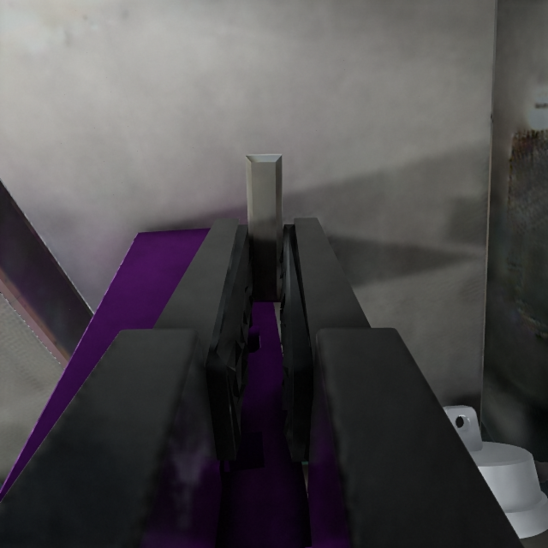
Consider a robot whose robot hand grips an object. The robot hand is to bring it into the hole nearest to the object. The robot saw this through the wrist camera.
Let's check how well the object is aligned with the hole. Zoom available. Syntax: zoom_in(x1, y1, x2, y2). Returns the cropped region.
zoom_in(40, 130, 350, 440)
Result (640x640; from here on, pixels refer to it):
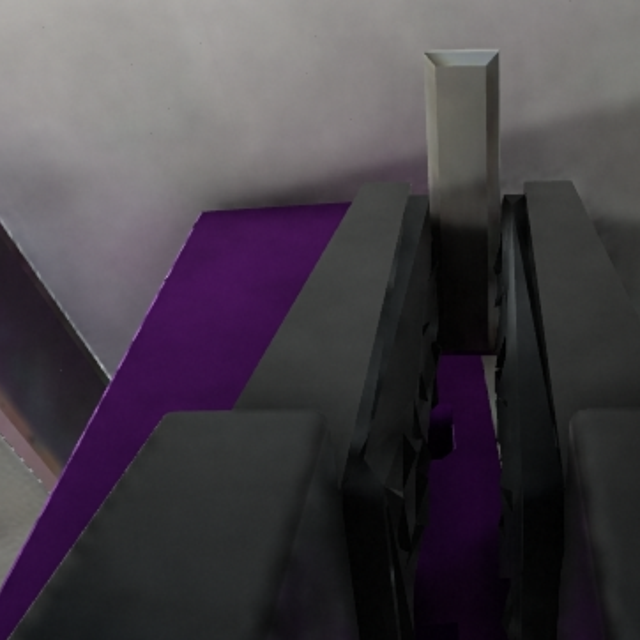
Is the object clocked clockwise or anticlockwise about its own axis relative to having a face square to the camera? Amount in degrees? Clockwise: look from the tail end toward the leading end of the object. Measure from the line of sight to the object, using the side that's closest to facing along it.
clockwise, 4°
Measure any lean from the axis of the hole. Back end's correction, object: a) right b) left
b
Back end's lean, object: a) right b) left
a
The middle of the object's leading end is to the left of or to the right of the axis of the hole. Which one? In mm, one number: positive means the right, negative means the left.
5.9
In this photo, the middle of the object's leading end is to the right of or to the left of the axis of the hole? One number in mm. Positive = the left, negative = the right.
-5.9
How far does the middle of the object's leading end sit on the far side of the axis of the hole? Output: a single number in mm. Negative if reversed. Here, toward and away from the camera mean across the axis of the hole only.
3.6
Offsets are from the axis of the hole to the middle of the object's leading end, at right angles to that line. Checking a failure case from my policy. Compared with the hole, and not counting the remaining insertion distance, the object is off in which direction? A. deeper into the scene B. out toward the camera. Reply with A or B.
A
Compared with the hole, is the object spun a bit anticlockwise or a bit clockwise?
clockwise
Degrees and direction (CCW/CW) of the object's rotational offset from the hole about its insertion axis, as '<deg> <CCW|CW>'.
8 CW
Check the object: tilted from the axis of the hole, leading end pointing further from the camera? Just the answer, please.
no
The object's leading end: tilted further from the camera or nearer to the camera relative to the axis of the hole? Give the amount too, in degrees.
nearer, 10°
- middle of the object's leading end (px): [469, 346]
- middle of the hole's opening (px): [412, 432]
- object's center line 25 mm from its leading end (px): [463, 72]
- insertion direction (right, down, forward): [0.02, 0.86, 0.52]
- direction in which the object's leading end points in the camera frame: [0.01, 0.93, 0.35]
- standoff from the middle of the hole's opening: 7.0 mm
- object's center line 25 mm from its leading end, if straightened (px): [458, 81]
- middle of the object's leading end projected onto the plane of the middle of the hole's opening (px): [471, 404]
